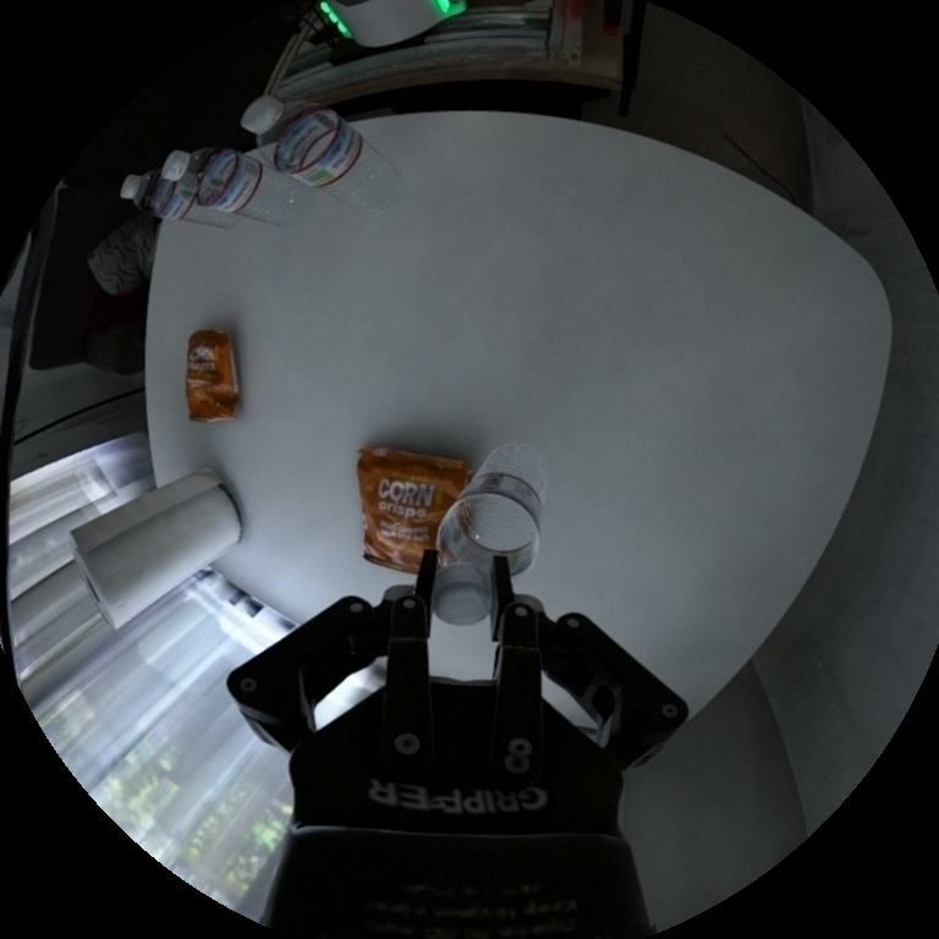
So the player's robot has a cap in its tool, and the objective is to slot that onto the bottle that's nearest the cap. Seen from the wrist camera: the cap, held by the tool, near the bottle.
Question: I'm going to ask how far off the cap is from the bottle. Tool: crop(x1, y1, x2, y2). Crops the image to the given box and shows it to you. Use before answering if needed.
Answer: crop(400, 500, 540, 640)
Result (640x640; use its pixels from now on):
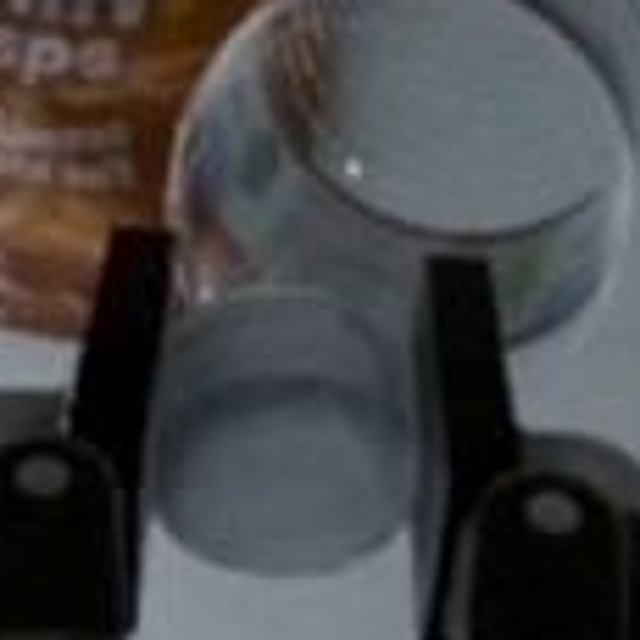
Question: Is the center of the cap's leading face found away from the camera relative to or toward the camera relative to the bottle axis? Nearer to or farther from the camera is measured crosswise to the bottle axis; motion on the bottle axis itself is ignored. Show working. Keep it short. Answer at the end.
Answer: Leading end at (282, 394), bottle at (336, 349)
Gap along the axis ≈ 23.4 mm
Pushed straight on, it lands at (336, 274)
Its miss has a component of 68.9 px toward the camera
Scale that way ≈ 6.73 px/mm
Offset = 68.9 / 6.73 = 10.2 mm
Answer: Toward
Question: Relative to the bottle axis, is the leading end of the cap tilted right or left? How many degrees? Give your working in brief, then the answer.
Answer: Leading end at (282, 394)
10 mm back along its center line: (282, 456)
If it were straight, that would be at (255, 453)
The difference has a component of 26.3 px right
At about 10.14 px/mm, that's 26.3 / 10.14 = 2.6 mm
Its rear end leans asin(2.6 / 10) = 15° that way, so its leading end points left
Answer: Left, 15°
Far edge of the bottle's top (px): (298, 434)
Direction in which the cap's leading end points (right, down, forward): [-0.02, -0.33, 0.94]
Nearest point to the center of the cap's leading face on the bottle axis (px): (283, 472)
